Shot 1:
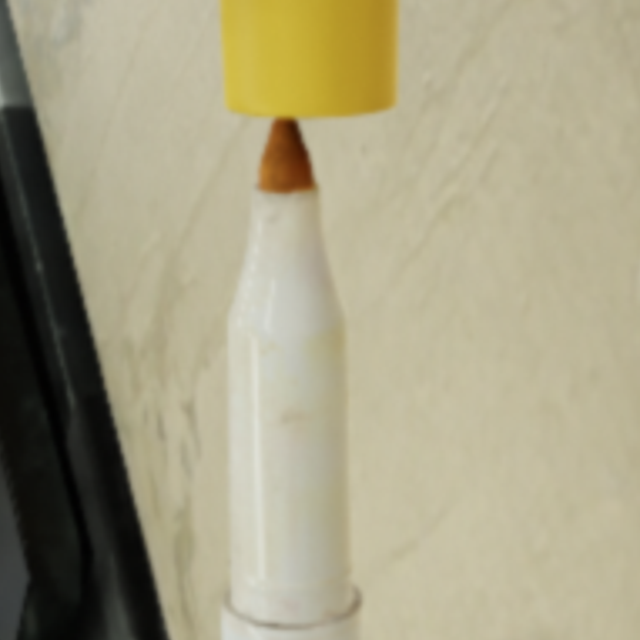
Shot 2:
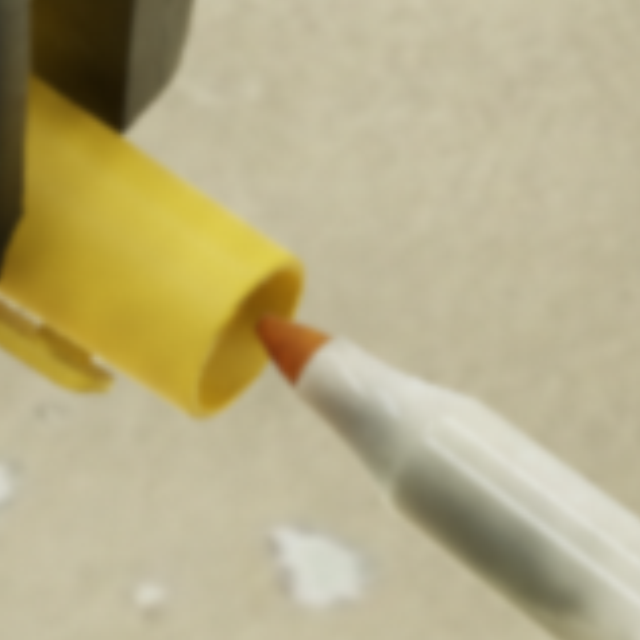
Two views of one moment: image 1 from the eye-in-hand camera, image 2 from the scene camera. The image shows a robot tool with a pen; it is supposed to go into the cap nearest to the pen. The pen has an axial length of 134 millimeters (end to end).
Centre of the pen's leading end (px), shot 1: (285,114)
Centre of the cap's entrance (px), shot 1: (311,105)
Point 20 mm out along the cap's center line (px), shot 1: (318,411)
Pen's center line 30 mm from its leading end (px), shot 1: (291,549)
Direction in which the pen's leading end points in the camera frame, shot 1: [-0.01, -0.90, -0.43]
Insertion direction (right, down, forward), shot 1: [-0.02, -0.93, -0.37]
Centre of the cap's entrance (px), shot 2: (248,339)
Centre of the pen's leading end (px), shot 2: (259,321)
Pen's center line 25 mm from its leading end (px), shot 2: (595,579)
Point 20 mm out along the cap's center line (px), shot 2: (531,529)
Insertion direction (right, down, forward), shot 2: [-0.79, -0.53, 0.31]
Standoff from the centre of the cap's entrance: 0.0004 m
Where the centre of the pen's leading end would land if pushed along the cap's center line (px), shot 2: (254,317)
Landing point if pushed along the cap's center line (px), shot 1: (285,107)
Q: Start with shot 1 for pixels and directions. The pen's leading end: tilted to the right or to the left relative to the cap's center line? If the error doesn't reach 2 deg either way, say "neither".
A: neither
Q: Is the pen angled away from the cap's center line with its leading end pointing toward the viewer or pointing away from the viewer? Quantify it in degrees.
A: Toward, 4 deg
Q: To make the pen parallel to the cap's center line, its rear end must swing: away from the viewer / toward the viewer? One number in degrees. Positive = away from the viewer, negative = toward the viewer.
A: -4
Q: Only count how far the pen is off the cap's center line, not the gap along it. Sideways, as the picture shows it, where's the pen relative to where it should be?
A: Too far left
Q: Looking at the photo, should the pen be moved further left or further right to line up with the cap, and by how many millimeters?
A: Further right, 1.6 mm
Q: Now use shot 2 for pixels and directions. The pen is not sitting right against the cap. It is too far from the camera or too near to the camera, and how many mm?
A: Too near to the camera, by 1.3 mm.
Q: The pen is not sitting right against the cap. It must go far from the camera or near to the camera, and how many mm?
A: Far from the camera, by 1.3 mm.
